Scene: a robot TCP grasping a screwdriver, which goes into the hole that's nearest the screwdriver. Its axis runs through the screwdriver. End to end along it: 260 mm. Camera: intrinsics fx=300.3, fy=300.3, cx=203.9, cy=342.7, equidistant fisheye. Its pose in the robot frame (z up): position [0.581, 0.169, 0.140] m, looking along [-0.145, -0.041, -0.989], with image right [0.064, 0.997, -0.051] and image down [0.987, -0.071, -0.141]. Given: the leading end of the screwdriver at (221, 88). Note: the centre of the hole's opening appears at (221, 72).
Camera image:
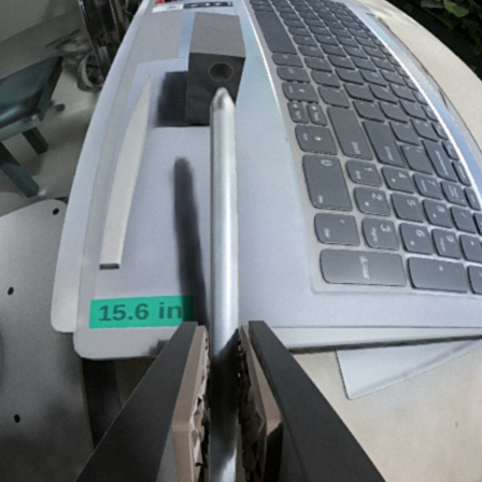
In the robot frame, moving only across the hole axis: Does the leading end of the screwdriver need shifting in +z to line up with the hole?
No

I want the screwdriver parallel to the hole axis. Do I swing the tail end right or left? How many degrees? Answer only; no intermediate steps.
0.4° left

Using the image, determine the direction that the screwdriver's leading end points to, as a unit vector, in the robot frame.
[-0.97, 0.08, 0.23]

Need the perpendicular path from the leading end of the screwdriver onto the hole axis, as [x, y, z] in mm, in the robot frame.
[0.0, -0.1, -4.6]

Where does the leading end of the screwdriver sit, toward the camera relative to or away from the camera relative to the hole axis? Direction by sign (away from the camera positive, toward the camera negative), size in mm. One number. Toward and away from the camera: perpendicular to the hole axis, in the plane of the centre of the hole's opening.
-4.6

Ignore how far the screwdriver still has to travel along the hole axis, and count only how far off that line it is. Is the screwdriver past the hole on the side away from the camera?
No

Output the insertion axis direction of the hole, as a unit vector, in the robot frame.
[-1.00, 0.09, 0.00]

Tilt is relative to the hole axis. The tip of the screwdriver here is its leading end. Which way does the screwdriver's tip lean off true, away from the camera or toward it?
Toward

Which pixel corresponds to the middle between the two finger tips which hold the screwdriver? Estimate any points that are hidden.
(223, 369)

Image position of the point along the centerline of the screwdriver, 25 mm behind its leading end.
(223, 145)

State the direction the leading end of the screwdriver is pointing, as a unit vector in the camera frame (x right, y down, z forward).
[0.00, -1.00, -0.09]

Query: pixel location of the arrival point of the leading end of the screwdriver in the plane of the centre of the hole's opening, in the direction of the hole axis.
(221, 62)

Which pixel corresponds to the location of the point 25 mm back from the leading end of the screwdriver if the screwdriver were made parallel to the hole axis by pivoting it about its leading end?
(222, 133)
